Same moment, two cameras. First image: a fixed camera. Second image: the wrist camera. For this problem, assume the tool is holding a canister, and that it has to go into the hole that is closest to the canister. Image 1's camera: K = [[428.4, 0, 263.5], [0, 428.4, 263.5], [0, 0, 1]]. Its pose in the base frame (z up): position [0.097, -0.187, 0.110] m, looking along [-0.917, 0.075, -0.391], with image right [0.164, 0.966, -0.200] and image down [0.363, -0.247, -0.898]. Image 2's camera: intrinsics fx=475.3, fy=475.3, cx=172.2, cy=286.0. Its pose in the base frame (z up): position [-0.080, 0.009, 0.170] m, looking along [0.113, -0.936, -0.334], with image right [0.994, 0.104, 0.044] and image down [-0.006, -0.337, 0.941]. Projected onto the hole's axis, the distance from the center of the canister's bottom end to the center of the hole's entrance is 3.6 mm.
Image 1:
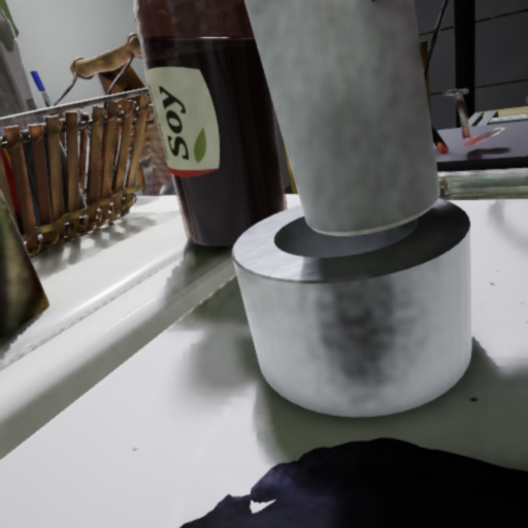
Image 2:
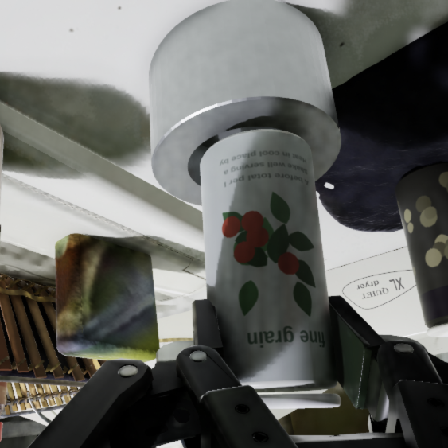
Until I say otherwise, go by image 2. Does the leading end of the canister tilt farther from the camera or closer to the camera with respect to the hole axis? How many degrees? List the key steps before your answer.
Leading end at [254, 157]
50 mm back along its center line: [262, 285]
If it were straight, that would be at [269, 281]
The difference has a component of 4.3 px farther from the camera
At about 0.94 px/mm, that's 4.3 / 0.94 = 4.6 mm
Its tail end leans asin(4.6 / 50) = 5° that way, so its leading end points closer to the camera
Answer: closer, 5 degrees

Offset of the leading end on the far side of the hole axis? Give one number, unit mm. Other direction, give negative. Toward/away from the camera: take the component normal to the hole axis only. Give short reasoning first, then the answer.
Image 2: leading end at [254, 157], hole at [244, 163]
Image 1: leading end at [371, 210], hole at [343, 227]
Let g be the gap along the axis, d the offset away from image 2's camera, and s the offset to the right in image 2
s ≈ 4.2 mm
In image 2 it looks -1.8 mm out along the axis: 0.84 g + 0.55 d - 0.01 s = -1.8
In image 1 it looks 9.6 mm across the axis (right is positive): -0.82 d + 0.57 s = 9.6
Solving: g = 3.7 mm, d = -8.8 mm
Answer: -8.8

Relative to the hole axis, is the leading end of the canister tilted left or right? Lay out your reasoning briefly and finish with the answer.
Leading end at [254, 157]
50 mm back along its center line: [262, 285]
If it were straight, that would be at [269, 281]
The difference has a component of 6.9 px left
At about 2.93 px/mm, that's 6.9 / 2.93 = 2.4 mm
Its tail end leans asin(2.4 / 50) = 3° that way, so its leading end points right
Answer: right

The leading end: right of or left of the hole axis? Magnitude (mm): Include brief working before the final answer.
Leading end at [254, 157], hole at [244, 163]
Gap along the axis ≈ 3.6 mm
Pushed straight in, it lands at [253, 149]
Its miss has a component of 10.9 px right
Scale that way ≈ 2.61 px/mm
Offset = 10.9 / 2.61 = 4.2 mm
Answer: right, 4.2 mm
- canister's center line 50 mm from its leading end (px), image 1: [334, 42]
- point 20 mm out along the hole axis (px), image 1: [334, 166]
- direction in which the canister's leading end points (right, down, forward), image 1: [0.30, 0.87, 0.38]
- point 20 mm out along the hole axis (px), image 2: [249, 208]
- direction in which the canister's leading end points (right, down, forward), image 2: [-0.02, -0.97, 0.24]
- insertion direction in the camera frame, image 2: [-0.04, -0.94, 0.33]
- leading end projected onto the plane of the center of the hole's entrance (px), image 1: [372, 221]
